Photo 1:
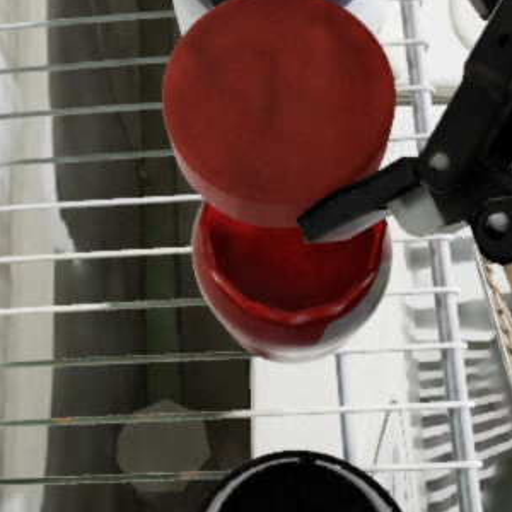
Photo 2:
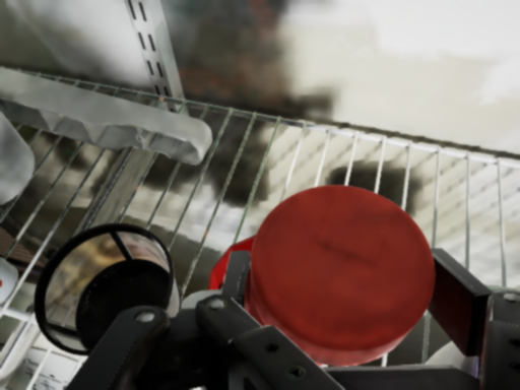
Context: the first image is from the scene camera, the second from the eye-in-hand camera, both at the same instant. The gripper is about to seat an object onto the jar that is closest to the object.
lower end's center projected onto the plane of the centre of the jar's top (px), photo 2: [328, 298]
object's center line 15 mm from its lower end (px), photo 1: [277, 102]
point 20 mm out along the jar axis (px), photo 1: [293, 204]
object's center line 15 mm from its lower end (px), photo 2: [338, 265]
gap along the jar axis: 20.2 mm
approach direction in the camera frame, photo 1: [0.08, 0.29, 0.95]
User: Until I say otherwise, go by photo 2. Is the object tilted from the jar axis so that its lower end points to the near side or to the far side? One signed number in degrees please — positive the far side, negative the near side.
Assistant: 0
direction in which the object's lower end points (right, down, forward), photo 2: [0.03, 0.55, 0.83]
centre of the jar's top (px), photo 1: [292, 222]
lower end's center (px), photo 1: [278, 123]
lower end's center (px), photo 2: [333, 281]
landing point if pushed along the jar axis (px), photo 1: [278, 147]
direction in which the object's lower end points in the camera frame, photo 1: [0.08, 0.30, 0.95]
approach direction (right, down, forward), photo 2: [0.04, 0.55, 0.83]
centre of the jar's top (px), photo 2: [271, 289]
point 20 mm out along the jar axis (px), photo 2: [270, 271]
